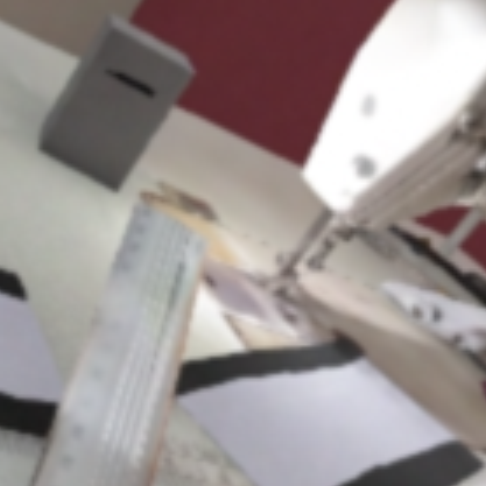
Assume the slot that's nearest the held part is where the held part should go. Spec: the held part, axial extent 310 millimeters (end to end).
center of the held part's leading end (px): (173, 220)
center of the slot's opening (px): (131, 81)
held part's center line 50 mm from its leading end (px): (144, 316)
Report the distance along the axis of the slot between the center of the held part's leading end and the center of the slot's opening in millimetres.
Can't tell exactly from this far: roughly 198 to 248 mm. A closer look would help.
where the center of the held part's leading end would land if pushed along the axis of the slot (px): (131, 75)
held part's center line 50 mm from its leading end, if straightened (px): (193, 289)
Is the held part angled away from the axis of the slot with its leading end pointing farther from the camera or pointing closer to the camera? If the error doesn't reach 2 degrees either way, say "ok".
closer
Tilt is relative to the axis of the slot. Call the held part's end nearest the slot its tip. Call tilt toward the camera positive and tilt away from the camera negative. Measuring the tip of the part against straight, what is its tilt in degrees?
+8°
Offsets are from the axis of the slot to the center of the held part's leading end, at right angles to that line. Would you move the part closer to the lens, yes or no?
No
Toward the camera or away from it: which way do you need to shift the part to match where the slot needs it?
Away
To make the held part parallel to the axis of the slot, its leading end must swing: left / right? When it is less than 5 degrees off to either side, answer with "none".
left
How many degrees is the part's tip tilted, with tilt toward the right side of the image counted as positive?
19°
